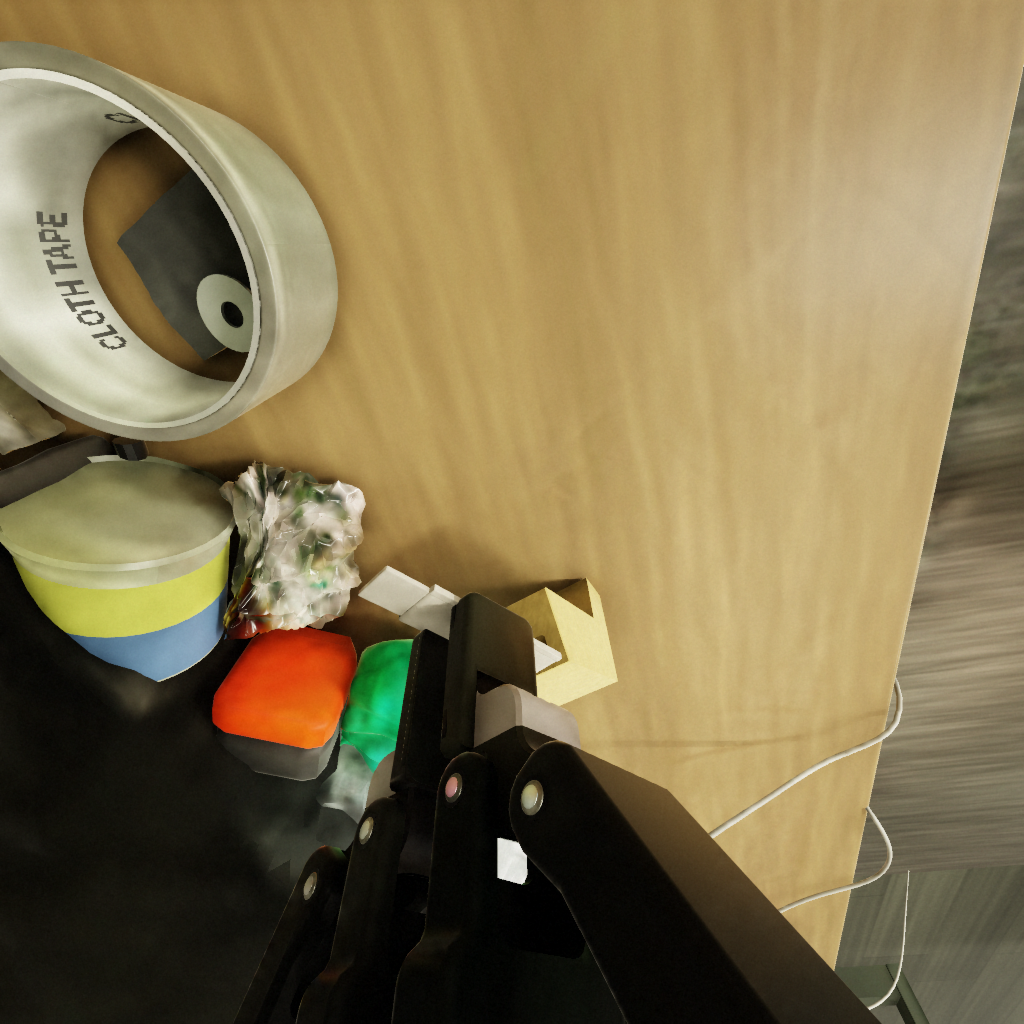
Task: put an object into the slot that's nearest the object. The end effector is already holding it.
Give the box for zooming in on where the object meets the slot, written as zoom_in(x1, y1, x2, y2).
zoom_in(310, 500, 620, 810)
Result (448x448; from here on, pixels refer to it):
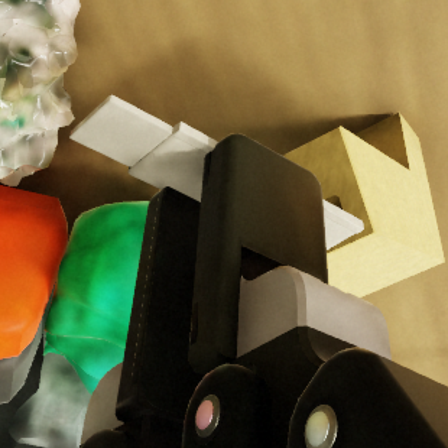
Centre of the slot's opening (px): [307, 217]
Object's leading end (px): [335, 241]
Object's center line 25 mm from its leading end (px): [238, 191]
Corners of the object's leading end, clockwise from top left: [308, 252], [363, 219], [364, 229], [308, 262]
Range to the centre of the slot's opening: 16.5 cm
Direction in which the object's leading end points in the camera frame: [0.73, 0.51, 0.46]
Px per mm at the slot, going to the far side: 3.8
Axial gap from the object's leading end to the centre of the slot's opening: 14.6 mm
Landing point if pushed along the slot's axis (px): [366, 252]
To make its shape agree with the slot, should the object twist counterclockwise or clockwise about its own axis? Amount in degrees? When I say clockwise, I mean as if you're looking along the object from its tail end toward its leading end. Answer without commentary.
Counterclockwise, 2°
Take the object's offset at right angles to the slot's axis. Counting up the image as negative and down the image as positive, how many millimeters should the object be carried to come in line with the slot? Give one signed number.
-2.6 mm
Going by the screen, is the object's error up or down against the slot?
The error is down on the screen.
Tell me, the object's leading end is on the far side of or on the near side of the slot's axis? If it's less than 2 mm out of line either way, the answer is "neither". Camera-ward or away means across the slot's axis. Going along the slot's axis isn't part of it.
Near side
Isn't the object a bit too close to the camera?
Yes
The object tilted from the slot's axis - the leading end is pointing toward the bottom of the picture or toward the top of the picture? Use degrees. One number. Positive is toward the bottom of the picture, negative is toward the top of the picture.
5
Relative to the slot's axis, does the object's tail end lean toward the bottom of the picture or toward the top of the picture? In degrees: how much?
Up, 5°
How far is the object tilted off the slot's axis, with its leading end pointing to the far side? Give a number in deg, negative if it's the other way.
-22
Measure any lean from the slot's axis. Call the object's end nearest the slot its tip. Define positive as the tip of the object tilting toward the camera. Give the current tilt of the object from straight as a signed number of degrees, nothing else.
22
